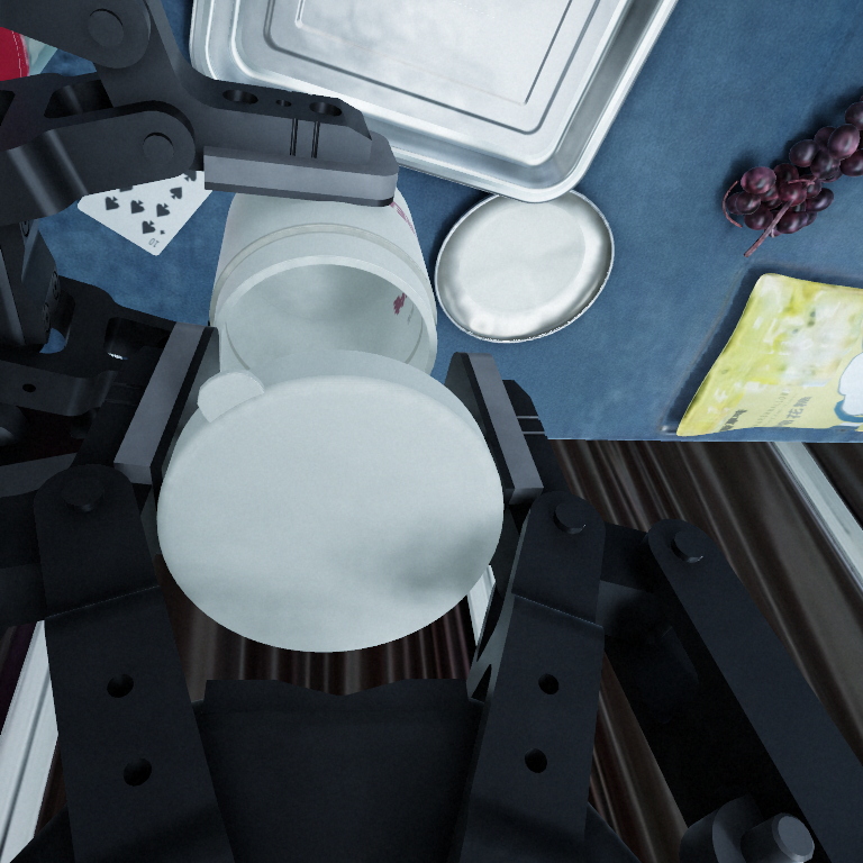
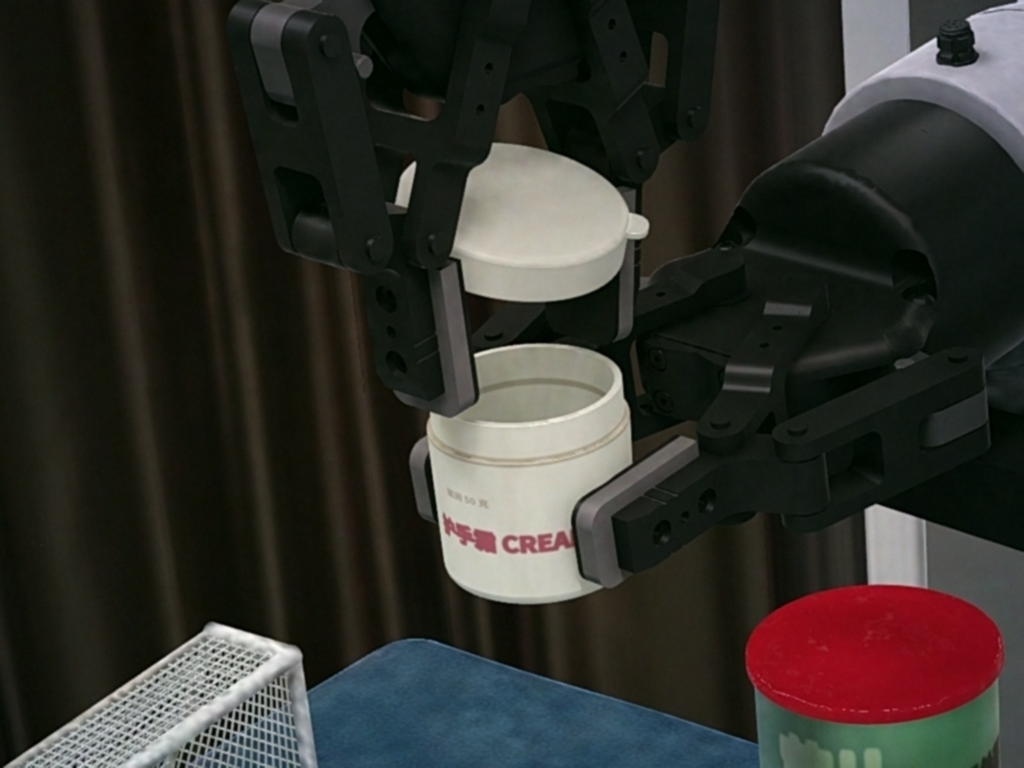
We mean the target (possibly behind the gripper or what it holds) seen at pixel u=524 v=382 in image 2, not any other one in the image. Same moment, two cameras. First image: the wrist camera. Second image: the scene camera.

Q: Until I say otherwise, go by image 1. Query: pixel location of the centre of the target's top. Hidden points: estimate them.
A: [327, 354]

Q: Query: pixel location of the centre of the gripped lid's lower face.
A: [335, 495]

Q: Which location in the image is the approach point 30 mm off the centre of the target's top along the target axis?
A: [333, 466]

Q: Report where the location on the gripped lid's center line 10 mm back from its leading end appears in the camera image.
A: [337, 533]

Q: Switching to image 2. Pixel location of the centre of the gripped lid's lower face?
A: [508, 239]

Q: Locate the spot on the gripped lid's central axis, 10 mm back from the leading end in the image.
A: [514, 201]

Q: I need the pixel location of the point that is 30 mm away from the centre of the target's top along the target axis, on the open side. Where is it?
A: [512, 263]

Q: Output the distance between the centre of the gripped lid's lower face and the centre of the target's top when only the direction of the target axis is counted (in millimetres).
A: 36.0 mm

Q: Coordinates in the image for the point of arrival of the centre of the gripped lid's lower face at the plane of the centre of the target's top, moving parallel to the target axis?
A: [522, 382]

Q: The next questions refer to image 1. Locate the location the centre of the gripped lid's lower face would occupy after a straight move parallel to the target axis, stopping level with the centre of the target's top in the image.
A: [328, 356]

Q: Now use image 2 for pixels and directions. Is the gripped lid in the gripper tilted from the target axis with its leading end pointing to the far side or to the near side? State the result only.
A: far side

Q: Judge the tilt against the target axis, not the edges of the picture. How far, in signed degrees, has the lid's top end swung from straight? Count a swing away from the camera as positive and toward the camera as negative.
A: -10°

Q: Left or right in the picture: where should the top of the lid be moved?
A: Left

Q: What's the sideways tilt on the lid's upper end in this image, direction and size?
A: Right, 13°
